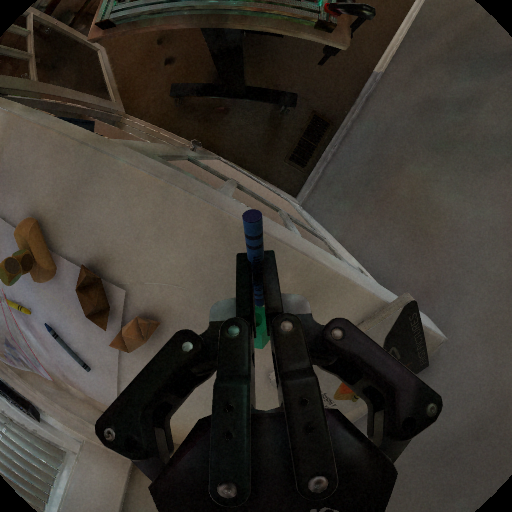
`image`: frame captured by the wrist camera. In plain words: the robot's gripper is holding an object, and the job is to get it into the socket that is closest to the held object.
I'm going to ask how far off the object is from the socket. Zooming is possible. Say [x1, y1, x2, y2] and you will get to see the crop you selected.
[210, 260, 310, 360]
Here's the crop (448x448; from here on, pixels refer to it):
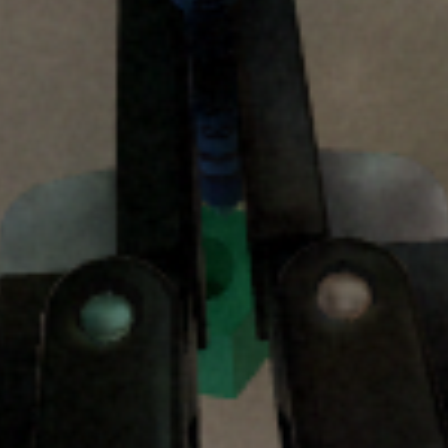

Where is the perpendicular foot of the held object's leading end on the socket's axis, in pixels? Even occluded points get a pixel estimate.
[199, 264]

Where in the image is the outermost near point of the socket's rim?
[203, 301]

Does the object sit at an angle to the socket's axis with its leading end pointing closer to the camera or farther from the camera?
Closer

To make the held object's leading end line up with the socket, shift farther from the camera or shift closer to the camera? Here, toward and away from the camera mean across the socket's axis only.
Closer

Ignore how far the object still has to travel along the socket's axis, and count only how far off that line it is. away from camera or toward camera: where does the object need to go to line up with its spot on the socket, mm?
toward camera, 8 mm

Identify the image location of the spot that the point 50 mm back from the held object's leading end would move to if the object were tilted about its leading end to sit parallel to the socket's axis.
[213, 41]

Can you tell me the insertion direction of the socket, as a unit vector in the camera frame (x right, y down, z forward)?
[0.04, 0.58, 0.82]

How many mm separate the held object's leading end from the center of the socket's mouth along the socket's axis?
2 mm

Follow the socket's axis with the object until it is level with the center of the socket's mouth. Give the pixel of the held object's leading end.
[225, 215]

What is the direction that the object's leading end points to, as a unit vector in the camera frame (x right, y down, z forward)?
[0.05, 0.60, 0.80]

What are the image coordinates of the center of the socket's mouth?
[199, 267]

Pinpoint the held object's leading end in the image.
[225, 210]
